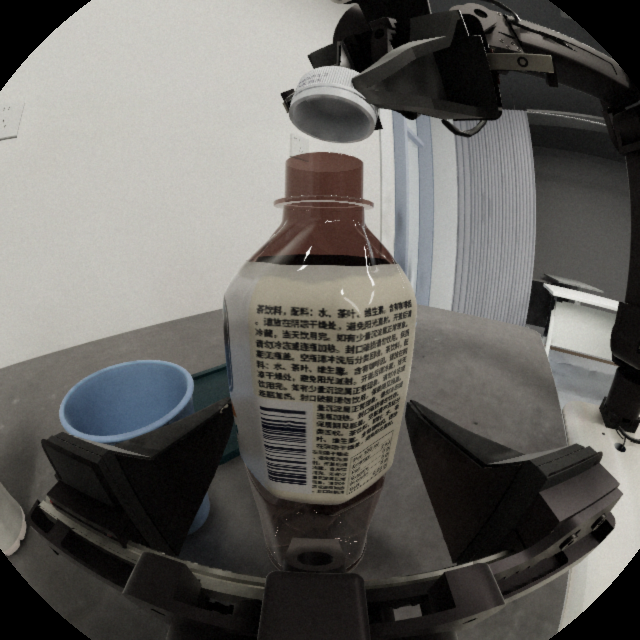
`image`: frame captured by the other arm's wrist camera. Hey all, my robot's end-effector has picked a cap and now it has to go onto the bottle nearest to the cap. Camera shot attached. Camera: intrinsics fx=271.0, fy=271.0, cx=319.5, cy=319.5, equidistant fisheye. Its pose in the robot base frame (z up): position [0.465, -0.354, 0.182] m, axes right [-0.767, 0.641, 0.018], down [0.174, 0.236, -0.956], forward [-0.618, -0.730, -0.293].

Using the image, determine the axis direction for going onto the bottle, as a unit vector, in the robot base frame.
[0.00, 0.00, -1.00]
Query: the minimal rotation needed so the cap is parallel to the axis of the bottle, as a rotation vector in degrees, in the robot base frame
[-1, 15, 0]
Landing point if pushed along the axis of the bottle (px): (330, 167)
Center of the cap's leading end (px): (331, 121)
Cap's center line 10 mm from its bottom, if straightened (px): (331, 98)
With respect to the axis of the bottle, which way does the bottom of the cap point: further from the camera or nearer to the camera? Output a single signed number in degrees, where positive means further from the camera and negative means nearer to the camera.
-11
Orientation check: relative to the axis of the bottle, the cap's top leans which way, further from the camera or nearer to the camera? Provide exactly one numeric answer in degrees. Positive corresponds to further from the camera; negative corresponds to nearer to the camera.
11
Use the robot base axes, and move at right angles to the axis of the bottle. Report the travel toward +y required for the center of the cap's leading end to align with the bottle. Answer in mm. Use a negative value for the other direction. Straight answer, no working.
2.9
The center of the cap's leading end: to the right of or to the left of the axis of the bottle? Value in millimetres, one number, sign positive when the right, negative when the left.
1.9
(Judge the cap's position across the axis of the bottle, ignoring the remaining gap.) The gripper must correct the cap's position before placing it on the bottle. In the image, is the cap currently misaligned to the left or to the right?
To the right
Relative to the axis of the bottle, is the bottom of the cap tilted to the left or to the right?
Left
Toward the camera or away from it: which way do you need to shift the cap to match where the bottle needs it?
Toward
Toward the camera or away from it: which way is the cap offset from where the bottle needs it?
Away
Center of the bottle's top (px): (324, 163)
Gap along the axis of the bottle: 17.6 mm
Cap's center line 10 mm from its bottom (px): (336, 101)
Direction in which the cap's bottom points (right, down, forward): [-0.20, 0.97, 0.11]
